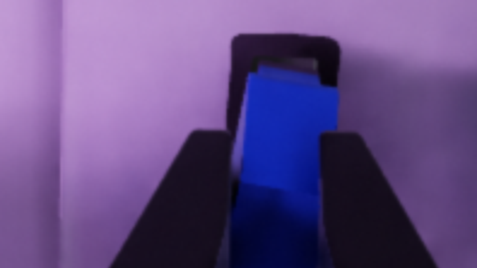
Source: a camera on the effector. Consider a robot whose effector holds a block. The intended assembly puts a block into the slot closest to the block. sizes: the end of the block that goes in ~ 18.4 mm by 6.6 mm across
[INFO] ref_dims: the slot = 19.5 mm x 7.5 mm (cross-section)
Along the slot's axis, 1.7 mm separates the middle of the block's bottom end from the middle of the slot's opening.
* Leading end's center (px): (273,141)
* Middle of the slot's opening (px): (280,140)
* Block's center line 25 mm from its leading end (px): (276,231)
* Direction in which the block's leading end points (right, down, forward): [0.03, -0.33, 0.94]
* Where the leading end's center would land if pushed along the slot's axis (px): (273,137)
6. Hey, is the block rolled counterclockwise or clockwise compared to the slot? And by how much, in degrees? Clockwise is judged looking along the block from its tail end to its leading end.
Clockwise, 8°
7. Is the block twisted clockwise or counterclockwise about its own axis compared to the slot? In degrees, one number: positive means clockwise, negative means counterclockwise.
8
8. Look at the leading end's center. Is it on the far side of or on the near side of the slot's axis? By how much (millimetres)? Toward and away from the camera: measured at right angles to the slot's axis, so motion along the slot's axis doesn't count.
Near side, 0.4 mm
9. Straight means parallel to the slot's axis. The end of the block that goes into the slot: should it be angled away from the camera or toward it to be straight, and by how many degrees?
Away from the camera, 5°
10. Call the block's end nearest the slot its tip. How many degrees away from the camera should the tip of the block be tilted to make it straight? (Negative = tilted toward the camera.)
5°
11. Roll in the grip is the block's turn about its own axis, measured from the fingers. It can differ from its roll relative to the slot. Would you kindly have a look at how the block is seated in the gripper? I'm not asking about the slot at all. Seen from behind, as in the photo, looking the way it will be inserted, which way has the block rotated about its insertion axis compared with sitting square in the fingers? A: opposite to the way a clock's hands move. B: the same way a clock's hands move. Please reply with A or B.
B
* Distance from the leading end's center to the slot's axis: 0.9 mm
